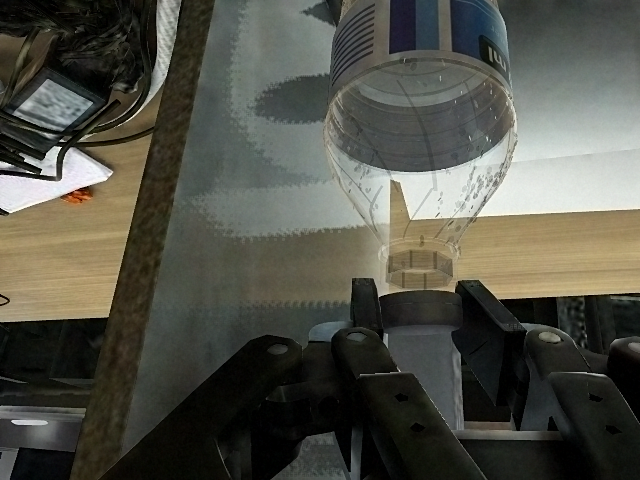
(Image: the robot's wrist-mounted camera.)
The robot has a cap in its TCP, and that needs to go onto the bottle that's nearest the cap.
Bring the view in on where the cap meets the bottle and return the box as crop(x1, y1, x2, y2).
crop(340, 220, 490, 370)
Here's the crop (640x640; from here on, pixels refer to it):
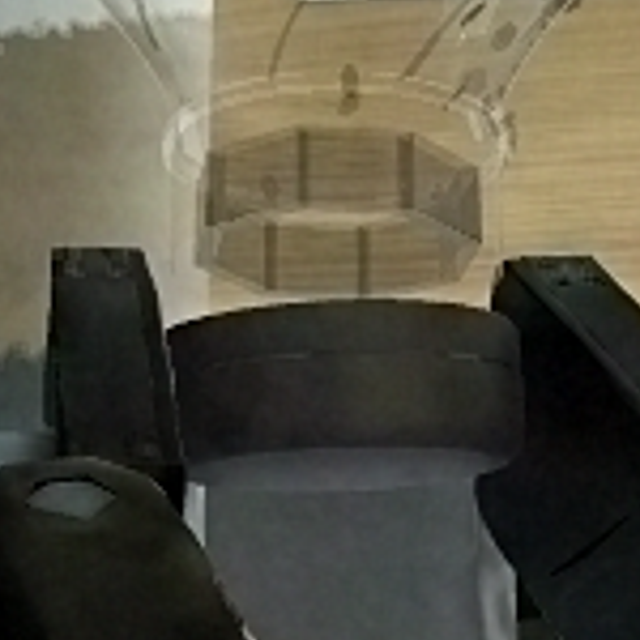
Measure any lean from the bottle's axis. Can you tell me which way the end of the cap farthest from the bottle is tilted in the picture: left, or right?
Right
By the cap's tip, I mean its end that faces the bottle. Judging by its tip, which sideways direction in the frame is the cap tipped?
Left
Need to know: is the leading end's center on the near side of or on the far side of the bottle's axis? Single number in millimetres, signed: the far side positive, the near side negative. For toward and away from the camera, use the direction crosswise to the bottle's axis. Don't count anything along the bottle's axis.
+0.4
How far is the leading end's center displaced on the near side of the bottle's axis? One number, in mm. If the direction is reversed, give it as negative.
-0.4
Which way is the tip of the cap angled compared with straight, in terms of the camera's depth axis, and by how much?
Toward the camera, 7.5°
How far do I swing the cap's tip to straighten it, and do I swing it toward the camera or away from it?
7.5°, away from the camera
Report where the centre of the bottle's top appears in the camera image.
(334, 255)
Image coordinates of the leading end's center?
(329, 337)
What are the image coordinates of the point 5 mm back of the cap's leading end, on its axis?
(334, 406)
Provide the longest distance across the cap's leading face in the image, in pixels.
371 px
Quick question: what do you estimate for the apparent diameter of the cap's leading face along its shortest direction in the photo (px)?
72 px
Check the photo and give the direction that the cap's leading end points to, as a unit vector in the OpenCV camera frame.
[-0.01, -0.95, 0.31]
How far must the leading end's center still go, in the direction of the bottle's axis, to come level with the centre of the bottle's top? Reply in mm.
6.1 mm
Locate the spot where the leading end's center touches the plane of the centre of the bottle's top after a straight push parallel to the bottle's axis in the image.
(329, 258)
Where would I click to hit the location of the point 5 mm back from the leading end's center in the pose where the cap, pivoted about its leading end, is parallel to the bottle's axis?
(330, 404)
